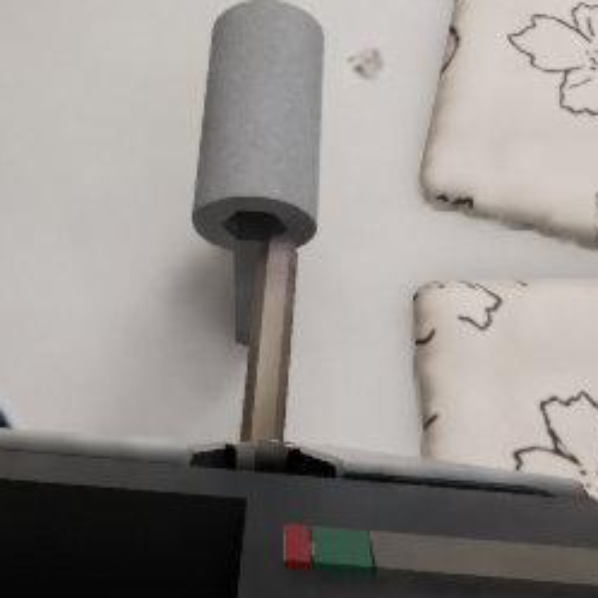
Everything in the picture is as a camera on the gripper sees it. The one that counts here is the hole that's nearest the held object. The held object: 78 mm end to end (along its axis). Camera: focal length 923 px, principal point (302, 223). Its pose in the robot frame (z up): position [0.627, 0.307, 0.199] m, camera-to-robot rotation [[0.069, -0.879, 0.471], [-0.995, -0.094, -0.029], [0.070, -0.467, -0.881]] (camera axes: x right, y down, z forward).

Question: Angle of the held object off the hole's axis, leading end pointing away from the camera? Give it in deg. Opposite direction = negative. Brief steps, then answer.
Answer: If it were straight, the held object would be seen about 63° from end-on
It's seen about 62° from end-on
Its rear end leans 63 - 62 = 1° closer to the camera, so its leading end points farther from the camera
So: 1
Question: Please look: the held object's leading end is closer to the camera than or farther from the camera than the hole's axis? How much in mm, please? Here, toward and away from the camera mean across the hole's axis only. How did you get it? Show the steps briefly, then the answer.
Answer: Leading end at (279, 241), hole at (254, 226)
Gap along the axis ≈ 1.4 mm
Pushed straight in, it lands at (279, 234)
Its miss has a component of 6.3 px farther from the camera
Scale that way ≈ 2.68 px/mm
Offset = 6.3 / 2.68 = 2.4 mm
So: farther, 2.4 mm
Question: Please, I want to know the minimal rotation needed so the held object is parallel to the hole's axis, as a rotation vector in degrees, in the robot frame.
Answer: [0, -1, 2]
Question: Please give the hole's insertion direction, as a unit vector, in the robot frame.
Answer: [1.00, 0.03, 0.00]
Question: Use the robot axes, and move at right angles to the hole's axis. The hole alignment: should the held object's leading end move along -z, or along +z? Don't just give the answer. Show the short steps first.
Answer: Move right ≈ -4.4 mm, along [0.03, -1.00, 0.01]
Move farther from the camera ≈ -2.3 mm, along [0.00, -0.01, -1.00]
z: -4.4 × 0.01 + -2.3 × -1.0 = 2.3 mm
So: +z
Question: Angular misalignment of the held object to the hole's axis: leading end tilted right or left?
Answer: right
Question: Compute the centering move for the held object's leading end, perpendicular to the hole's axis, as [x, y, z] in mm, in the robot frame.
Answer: [-0.1, 4.4, 2.3]
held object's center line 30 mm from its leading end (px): (264, 410)
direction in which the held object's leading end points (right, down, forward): [0.07, -0.87, 0.49]
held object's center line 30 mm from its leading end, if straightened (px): (269, 411)
